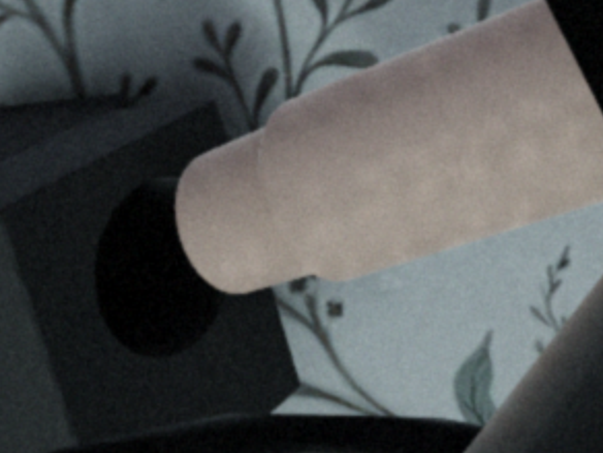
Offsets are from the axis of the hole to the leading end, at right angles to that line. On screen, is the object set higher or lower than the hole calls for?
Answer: higher
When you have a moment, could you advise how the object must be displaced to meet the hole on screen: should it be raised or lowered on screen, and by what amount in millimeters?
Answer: Lowered, 7.2 mm
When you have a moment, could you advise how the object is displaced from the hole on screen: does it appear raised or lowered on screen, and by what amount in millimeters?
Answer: Raised, 7.2 mm
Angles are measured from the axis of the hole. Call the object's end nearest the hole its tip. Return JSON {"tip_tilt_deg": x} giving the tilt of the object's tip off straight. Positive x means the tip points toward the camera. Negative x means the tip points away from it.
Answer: {"tip_tilt_deg": 5.4}
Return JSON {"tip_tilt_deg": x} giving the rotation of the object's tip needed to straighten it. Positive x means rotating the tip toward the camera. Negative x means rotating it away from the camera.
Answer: {"tip_tilt_deg": -5.4}
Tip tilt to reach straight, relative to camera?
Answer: 5.4° away from the camera.
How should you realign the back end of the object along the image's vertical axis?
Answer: Tilt it down
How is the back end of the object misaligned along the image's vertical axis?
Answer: Tilted up
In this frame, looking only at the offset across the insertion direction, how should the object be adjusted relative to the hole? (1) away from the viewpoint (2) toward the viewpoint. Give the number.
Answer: 1
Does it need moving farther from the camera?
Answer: Yes.
